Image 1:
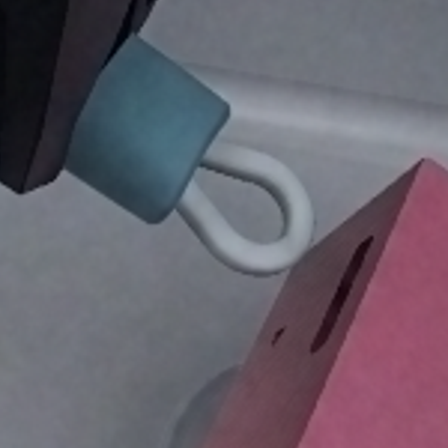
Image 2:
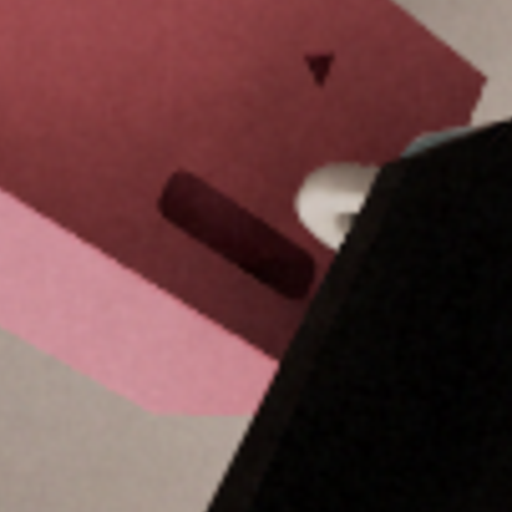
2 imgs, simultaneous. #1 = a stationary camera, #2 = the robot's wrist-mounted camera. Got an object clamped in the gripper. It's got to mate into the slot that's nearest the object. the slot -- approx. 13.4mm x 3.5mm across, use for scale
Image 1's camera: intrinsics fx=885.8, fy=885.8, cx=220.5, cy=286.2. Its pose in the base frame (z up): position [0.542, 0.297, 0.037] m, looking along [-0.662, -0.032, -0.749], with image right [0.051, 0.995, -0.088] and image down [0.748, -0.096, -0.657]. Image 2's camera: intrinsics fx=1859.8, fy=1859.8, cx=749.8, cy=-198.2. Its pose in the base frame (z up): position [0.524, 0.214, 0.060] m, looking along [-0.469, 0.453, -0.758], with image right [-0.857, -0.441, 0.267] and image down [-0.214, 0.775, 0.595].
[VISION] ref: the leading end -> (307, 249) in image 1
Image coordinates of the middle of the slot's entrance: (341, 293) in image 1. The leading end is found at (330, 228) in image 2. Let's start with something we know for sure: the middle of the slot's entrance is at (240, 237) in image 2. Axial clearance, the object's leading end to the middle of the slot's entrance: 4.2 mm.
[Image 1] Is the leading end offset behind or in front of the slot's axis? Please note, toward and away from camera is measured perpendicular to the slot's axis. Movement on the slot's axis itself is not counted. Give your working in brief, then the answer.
Image 1: leading end at (307, 249), slot at (341, 293)
Image 2: leading end at (330, 228), slot at (240, 237)
Let g be the gap along the axis, d the offset away from image 1's camera, and s the offset downward in image 1
s ≈ -1.6 mm
In image 1 it looks 5.0 mm out along the axis: 0.96 g + 0.27 d = 5.0
In image 2 it looks 5.7 mm out along the axis: 0.6 g + 0.74 d - 0.32 s = 5.7
Solving: g = 4.2 mm, d = 3.6 mm
Final answer: behind

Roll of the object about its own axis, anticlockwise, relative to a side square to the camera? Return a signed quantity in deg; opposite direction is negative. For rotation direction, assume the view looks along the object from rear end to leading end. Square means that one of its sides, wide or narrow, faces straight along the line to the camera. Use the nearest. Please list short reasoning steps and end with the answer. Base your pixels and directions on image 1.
Across its leading end, its midline runs from (291, 281) to (322, 218)
Square to the camera, that would run from (282, 284) to (332, 213)
So it's rolled about 36° anticlockwise
Final answer: 36

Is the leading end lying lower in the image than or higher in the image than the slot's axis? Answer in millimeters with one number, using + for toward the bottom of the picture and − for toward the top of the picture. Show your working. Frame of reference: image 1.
Leading end at (307, 249), slot at (341, 293)
Gap along the axis ≈ 4.2 mm
Pushed straight in, it lands at (342, 273)
Its miss has a component of 16.8 px toward the top of the picture
Scale that way ≈ 10.81 px/mm
Offset = 16.8 / 10.81 = 1.6 mm
Final answer: -1.6

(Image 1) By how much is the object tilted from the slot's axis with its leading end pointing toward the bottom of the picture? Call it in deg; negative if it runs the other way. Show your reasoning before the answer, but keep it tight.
Leading end at (307, 249)
10 mm back along its center line: (220, 189)
If it were straight, that would be at (219, 189)
The difference has a component of 0.6 px toward the top of the picture
At about 10.89 px/mm, that's 0.6 / 10.89 = 0.1 mm
Its rear end leans asin(0.1 / 10) = 1° that way, so its leading end points toward the bottom of the picture
Final answer: 1
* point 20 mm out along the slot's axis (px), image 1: (157, 168)
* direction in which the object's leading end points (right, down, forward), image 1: [0.82, 0.55, 0.17]
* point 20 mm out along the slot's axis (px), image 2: (450, 219)
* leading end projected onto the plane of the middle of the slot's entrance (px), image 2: (289, 232)
